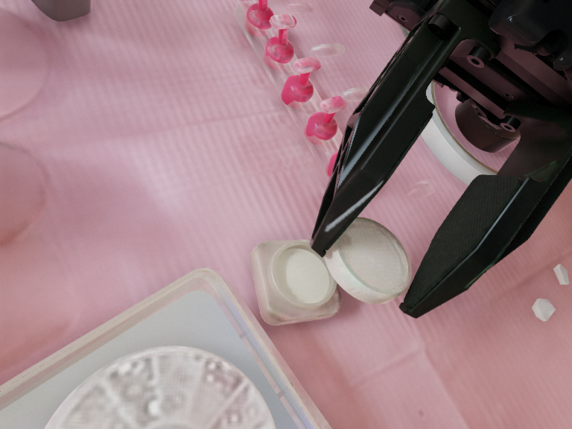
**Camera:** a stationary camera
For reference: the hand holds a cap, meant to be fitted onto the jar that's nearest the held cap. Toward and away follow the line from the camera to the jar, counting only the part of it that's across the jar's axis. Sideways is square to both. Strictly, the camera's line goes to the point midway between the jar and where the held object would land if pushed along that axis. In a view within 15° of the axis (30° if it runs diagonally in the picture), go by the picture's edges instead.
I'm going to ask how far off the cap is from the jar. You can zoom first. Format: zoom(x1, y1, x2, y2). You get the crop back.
zoom(250, 160, 490, 400)
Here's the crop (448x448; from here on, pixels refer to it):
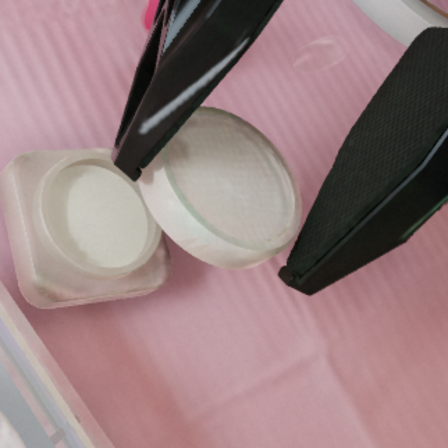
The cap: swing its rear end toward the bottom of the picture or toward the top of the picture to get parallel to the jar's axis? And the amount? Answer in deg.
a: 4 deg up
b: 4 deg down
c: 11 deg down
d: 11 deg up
b
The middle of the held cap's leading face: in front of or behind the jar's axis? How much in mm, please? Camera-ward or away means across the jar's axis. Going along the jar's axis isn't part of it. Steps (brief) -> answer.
Leading end at (210, 191), jar at (103, 212)
Gap along the axis ≈ 17.9 mm
Pushed straight on, it lands at (163, 221)
Its miss has a component of 44.3 px away from the viewer
Scale that way ≈ 4.3 px/mm
Offset = 44.3 / 4.3 = 10.3 mm
So: Behind, 10.3 mm
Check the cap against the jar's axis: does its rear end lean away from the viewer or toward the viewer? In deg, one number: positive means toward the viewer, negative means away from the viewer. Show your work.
If it were straight, the cap would be seen about 38° from end-on
It's seen about 48° from end-on
Its rear end leans 48 - 38 = 10° away from the viewer, so its leading end points toward the viewer
So: -10
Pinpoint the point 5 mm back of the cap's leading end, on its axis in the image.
(227, 178)
